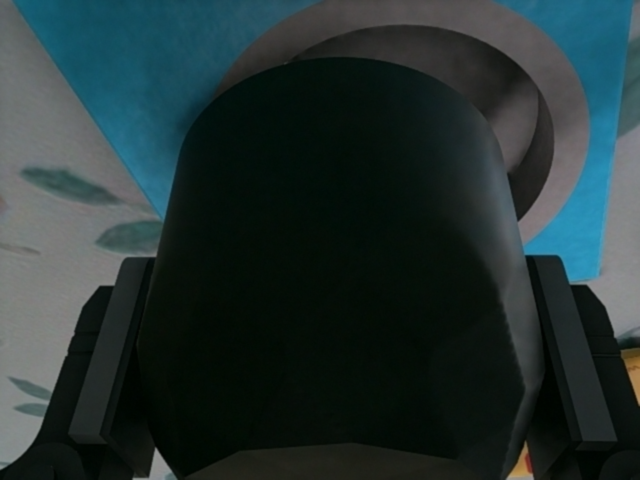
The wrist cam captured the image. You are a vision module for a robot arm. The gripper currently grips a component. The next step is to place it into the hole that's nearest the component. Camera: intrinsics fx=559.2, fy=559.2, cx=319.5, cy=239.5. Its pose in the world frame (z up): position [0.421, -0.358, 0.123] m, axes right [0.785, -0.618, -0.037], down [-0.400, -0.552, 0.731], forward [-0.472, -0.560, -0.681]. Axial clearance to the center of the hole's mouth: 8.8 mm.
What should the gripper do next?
Tilt the component's back end 3 degrees toward the camera, pivoting on its leading end. Move the component 12.5 mm right. Then push it straight in.
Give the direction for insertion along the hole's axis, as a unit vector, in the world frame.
[0.00, 0.00, -1.00]
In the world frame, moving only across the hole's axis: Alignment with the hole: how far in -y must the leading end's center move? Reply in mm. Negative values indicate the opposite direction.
7.1
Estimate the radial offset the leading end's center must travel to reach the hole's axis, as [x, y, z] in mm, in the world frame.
[10.2, -7.1, 0.0]
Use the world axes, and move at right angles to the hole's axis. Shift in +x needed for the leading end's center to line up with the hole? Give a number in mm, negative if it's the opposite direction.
10.2
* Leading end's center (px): (338, 200)
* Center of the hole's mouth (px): (389, 174)
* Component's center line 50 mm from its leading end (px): (338, 398)
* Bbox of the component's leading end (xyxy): [177, 57, 504, 291]
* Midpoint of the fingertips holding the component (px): (338, 278)
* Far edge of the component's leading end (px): (346, 291)
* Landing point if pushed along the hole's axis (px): (339, 175)
